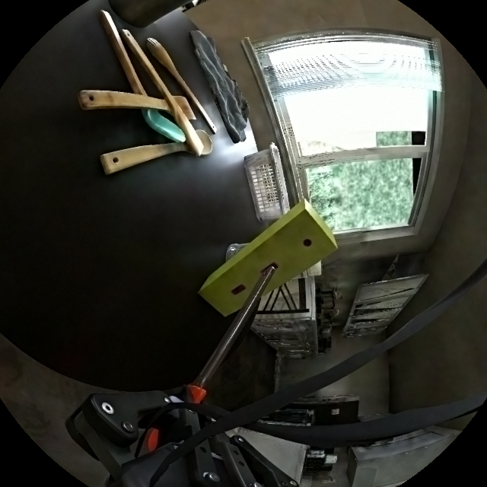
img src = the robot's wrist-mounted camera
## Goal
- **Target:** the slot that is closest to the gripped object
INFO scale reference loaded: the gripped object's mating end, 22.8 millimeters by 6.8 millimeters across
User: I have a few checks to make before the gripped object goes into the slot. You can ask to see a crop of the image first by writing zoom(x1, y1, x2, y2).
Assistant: zoom(230, 220, 330, 320)
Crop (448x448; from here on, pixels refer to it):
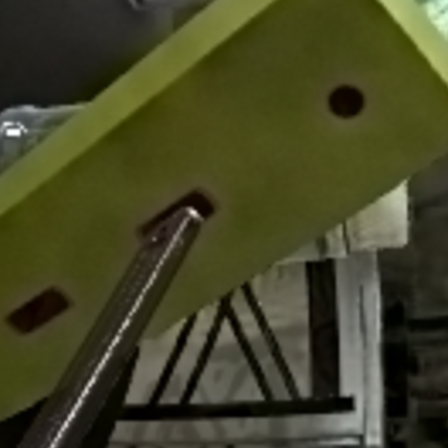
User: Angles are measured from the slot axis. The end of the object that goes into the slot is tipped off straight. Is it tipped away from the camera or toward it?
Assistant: toward
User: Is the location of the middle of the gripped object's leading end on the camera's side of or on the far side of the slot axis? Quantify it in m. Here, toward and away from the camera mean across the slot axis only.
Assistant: 0.0071 m to the camera's side
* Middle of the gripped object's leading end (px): (180, 219)
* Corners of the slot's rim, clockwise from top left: (136, 230), (197, 188), (218, 210), (157, 250)
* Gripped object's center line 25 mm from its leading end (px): (150, 272)
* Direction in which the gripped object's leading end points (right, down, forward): [0.43, -0.48, 0.76]
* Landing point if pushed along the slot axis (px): (185, 202)
